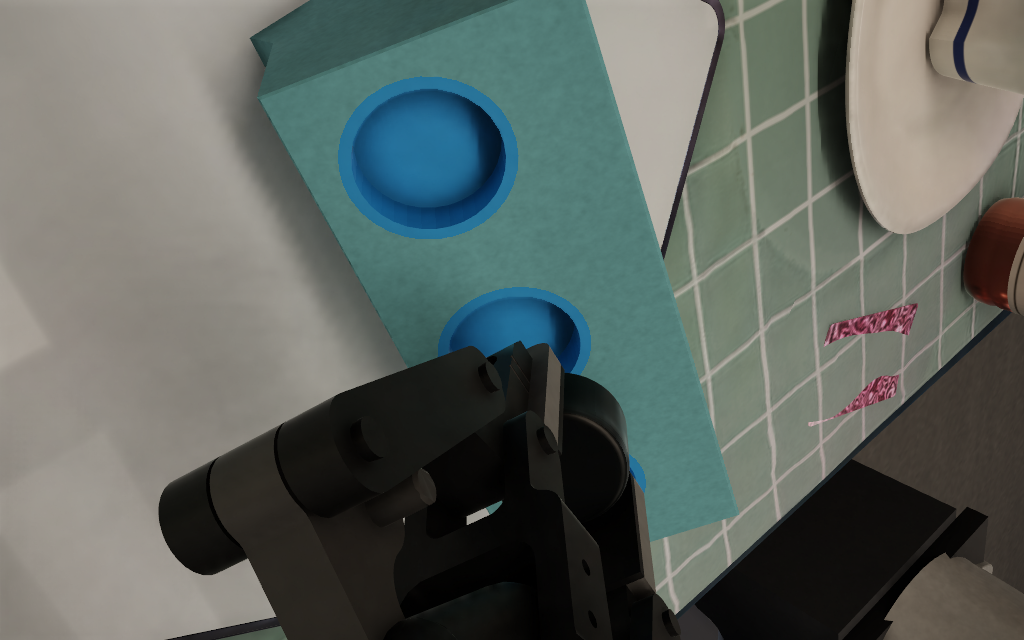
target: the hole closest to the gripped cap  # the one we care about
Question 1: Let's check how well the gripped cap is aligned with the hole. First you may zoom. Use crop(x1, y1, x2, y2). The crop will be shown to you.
crop(390, 190, 670, 470)
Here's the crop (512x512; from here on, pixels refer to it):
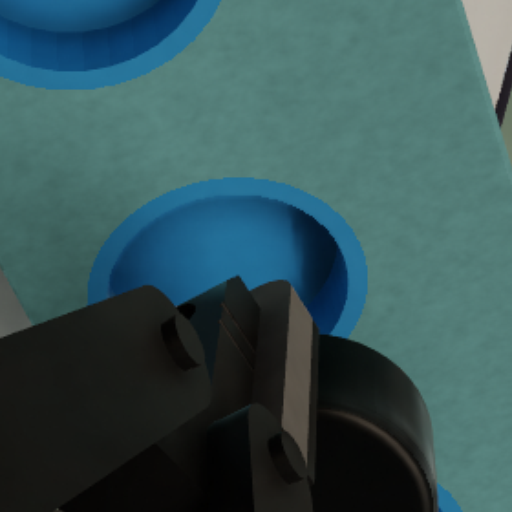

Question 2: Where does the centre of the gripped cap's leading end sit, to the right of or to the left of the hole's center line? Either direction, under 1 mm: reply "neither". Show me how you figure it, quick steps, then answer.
Leading end at x=308, y=440, hole at x=228, y=294
Gap along the axis ≈ 30.8 mm
Pushed straight in, it lands at x=277, y=287
Its miss has a component of 49.6 px to the right
Scale that way ≈ 7.21 px/mm
Offset = 49.6 / 7.21 = 6.9 mm
So: Right

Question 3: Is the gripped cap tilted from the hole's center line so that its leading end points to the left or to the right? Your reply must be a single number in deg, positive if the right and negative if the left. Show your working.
Leading end at x=308, y=440
10 mm back along its center line: x=308, y=485
If it were straight, that would be at x=320, y=497
The difference has a component of 10.0 px to the left
At about 8.39 px/mm, that's 10.0 / 8.39 = 1.2 mm
Its rear end leans asin(1.2 / 10) = 7° that way, so its leading end points to the right
So: 7

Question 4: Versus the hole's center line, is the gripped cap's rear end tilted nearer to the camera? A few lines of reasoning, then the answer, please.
If it were straight, the gripped cap would be seen about 44° from end-on
It's seen about 32° from end-on
Its rear end leans 44 - 32 = 12° nearer to the camera, so its leading end points further from the camera
So: Yes

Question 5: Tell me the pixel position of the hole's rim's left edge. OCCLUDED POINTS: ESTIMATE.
x=109, y=316

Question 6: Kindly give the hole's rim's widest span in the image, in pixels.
243 px

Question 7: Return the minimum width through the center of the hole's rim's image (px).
189 px

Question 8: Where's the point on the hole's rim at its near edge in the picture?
x=209, y=197

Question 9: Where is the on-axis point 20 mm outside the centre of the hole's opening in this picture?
x=244, y=390

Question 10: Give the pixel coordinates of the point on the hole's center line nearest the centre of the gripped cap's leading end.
x=253, y=447

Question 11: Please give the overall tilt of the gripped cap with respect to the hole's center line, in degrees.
14 degrees
